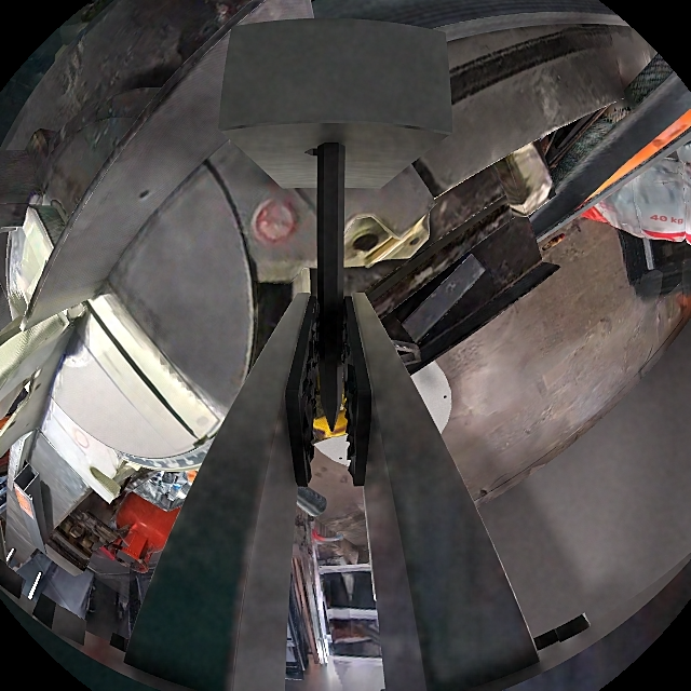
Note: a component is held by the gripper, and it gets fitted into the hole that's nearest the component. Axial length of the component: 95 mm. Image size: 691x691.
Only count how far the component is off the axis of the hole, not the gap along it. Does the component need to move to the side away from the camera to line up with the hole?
Yes
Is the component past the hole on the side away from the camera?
No
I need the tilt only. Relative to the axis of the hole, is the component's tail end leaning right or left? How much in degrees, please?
0 degrees
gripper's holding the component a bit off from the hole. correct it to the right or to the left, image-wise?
to the left
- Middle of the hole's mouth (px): (320, 152)
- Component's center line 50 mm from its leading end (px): (330, 312)
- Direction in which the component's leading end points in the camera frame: [0.01, -0.92, -0.39]
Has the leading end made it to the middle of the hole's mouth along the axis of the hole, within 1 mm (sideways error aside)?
Yes
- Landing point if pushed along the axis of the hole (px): (331, 144)
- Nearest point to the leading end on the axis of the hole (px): (320, 153)
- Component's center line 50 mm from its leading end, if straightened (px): (329, 313)
